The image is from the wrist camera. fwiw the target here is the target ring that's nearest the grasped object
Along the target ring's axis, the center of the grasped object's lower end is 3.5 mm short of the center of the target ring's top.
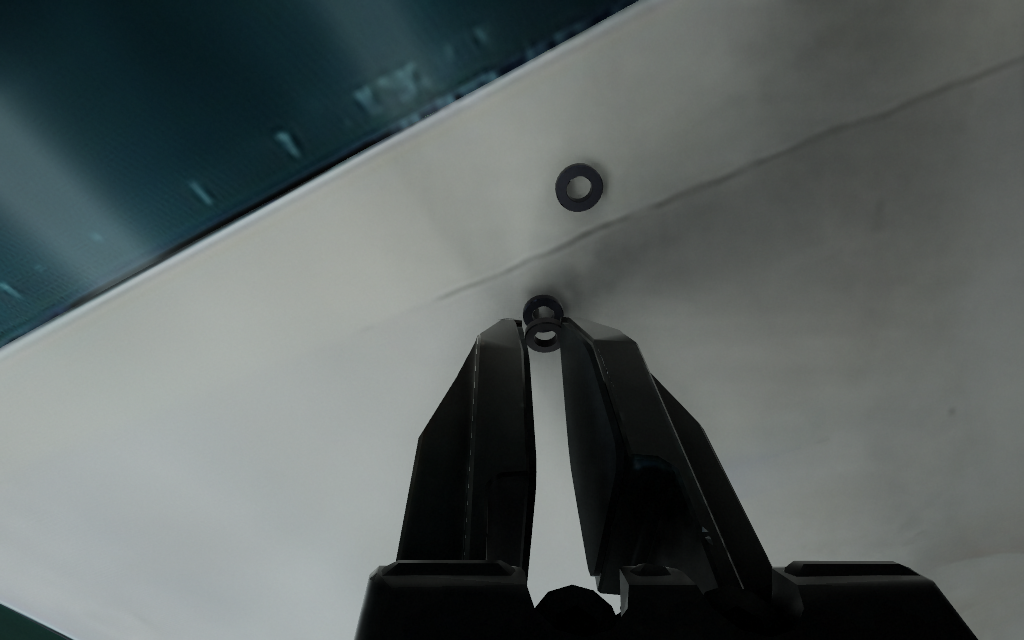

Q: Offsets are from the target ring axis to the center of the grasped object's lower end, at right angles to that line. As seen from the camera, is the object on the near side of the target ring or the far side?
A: far

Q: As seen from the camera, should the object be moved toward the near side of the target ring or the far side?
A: near

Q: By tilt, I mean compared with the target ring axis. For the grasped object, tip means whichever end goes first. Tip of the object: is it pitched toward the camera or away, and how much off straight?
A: Toward, 8.8°

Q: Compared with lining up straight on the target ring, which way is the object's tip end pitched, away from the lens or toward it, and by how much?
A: Toward the lens, 8.8°

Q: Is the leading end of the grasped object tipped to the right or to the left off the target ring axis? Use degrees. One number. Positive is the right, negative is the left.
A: 1.0
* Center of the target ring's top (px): x=543, y=316
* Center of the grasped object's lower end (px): x=545, y=332
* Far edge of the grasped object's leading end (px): x=546, y=346
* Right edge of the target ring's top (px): x=563, y=314
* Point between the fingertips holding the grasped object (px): x=545, y=327
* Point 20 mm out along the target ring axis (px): x=549, y=369
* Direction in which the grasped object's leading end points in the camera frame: [-0.01, -0.66, 0.75]
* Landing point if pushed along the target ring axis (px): x=544, y=323
